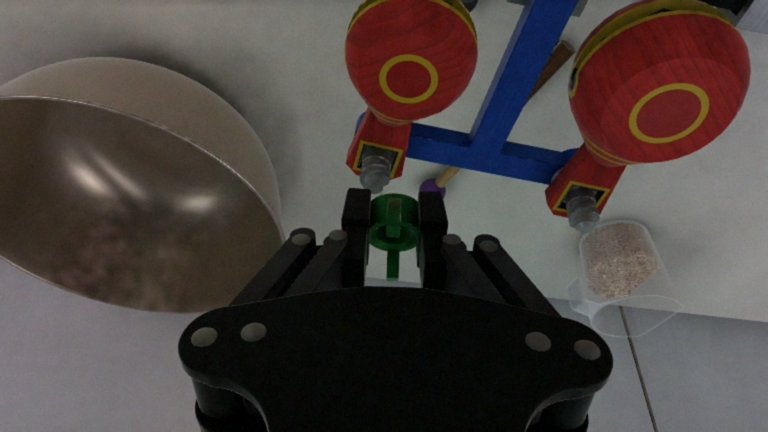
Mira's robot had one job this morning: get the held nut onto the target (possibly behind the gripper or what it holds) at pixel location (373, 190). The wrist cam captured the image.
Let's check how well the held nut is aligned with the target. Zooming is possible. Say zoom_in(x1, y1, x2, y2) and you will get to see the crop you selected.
zoom_in(310, 110, 480, 280)
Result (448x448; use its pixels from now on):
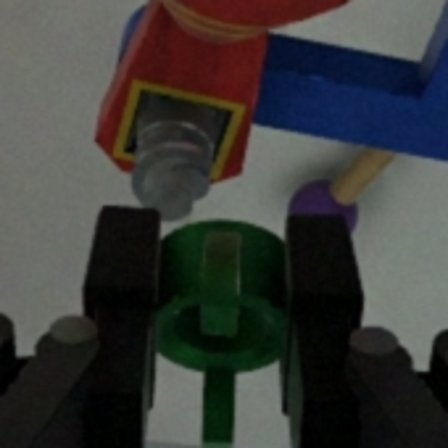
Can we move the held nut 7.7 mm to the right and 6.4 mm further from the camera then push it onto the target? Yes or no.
No. That move goes the wrong way. Swing the held nut's tail end 4° nearer to the camera, pivoting on its leading end. Move the held nut 7.7 mm to the left and 6.4 mm further from the camera. Then slide it straight on.
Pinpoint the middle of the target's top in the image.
(167, 211)
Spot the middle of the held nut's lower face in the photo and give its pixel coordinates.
(223, 261)
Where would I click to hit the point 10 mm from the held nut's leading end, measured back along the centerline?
(220, 328)
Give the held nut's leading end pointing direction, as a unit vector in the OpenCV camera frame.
[0.05, -0.81, 0.59]
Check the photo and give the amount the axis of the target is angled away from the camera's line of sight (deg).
48°
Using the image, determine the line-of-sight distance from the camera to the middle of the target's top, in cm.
18.2 cm
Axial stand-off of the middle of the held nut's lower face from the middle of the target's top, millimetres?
13.7 mm
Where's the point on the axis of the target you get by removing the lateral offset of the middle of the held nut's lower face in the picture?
(160, 290)
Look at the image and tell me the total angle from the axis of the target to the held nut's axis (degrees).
4°
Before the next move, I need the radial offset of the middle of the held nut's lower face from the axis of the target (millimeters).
10.0 mm
